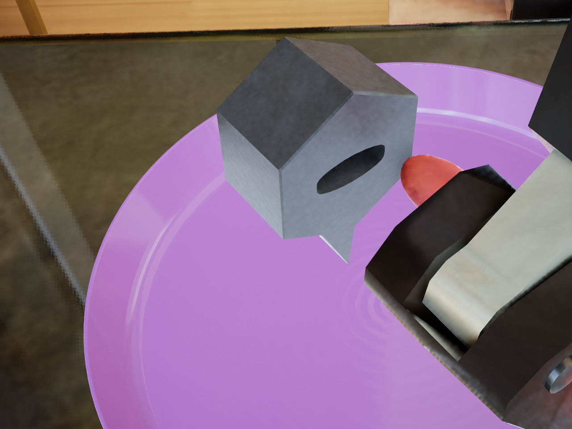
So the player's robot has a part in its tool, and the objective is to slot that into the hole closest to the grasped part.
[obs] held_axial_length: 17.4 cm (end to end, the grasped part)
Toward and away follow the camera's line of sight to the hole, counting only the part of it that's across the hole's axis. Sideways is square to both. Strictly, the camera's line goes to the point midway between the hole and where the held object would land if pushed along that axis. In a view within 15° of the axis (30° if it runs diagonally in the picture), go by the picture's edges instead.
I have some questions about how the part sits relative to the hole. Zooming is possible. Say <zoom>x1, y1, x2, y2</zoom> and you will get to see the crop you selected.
<zoom>260, 20, 470, 230</zoom>
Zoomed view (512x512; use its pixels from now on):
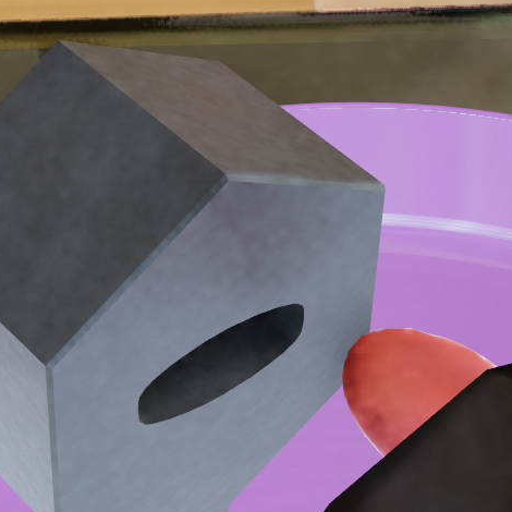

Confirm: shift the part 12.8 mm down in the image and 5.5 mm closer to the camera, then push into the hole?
No. Swing the part's back end 3 degrees up in the image and 5 degrees closer to the camera, pivoting on its leading end. Then make that move, and push it straight in.

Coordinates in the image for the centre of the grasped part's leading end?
[362, 337]

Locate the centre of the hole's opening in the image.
[222, 363]

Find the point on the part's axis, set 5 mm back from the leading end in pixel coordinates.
[390, 364]

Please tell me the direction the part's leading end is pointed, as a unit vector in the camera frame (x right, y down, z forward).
[-0.58, -0.65, 0.48]

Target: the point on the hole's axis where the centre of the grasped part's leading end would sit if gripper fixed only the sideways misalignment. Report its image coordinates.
[270, 406]

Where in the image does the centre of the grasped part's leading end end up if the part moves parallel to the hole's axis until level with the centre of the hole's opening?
[312, 297]

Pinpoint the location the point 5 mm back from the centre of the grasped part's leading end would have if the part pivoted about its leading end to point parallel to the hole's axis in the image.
[391, 361]
